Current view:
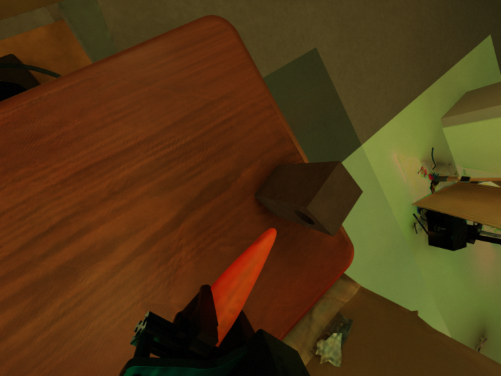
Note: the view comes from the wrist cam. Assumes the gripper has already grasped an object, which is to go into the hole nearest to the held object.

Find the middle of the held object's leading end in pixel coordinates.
[274, 228]

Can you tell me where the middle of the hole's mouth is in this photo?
[303, 217]

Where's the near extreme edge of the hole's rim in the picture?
[306, 215]

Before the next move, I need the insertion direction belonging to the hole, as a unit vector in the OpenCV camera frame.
[0.61, -0.76, 0.22]

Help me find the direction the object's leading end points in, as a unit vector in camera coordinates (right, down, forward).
[0.61, -0.76, 0.24]

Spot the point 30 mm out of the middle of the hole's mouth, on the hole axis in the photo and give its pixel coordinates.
[281, 248]

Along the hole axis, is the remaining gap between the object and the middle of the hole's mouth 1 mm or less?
No

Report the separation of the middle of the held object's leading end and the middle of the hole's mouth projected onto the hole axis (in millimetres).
21.2

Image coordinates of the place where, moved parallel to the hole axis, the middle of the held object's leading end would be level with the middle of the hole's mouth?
[290, 207]

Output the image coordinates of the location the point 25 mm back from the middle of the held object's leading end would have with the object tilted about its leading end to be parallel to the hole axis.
[255, 255]
